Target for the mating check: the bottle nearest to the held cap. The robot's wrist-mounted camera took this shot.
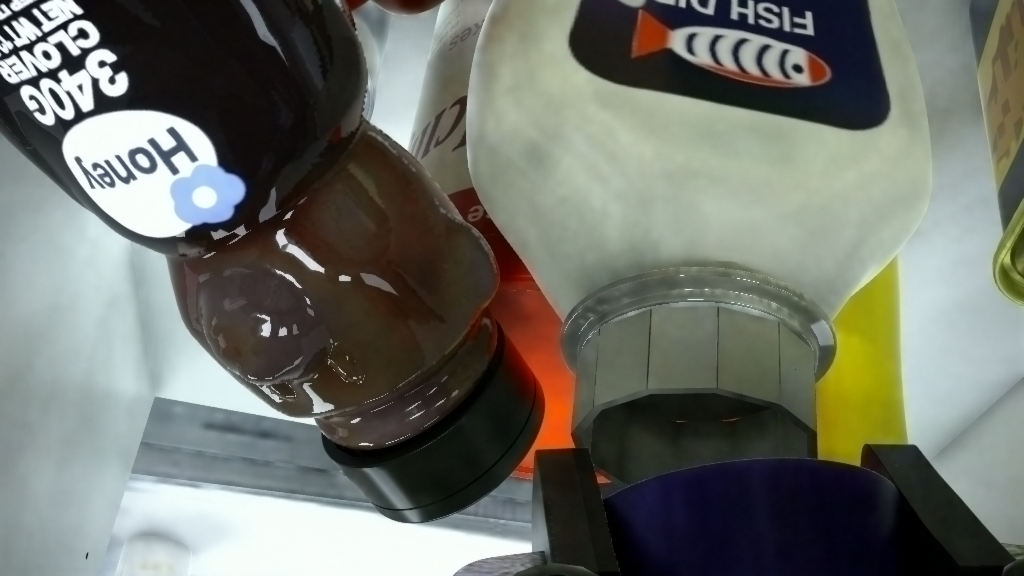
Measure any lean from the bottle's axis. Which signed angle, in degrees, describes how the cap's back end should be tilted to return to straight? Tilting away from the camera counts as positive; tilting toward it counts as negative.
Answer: -4.2°
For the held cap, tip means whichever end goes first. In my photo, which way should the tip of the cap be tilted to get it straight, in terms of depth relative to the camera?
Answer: Away from the camera
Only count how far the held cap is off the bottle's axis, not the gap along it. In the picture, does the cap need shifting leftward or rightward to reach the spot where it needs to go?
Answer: It needs shifting leftward.
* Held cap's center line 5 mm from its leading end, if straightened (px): (738,550)
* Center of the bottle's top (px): (693,449)
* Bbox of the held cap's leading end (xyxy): [584, 453, 898, 563]
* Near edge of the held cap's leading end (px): (743,453)
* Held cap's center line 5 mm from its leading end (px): (742,551)
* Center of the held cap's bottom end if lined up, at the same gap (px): (691,533)
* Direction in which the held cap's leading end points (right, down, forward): [-0.02, -0.86, 0.51]
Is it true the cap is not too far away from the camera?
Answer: Yes
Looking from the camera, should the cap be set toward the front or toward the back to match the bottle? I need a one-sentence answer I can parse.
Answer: It should be set toward the back.
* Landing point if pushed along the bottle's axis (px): (738,427)
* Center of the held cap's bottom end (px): (738,514)
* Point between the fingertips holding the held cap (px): (720,507)
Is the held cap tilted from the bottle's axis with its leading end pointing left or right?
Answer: Left
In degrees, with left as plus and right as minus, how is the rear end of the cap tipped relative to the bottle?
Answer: -7.0°
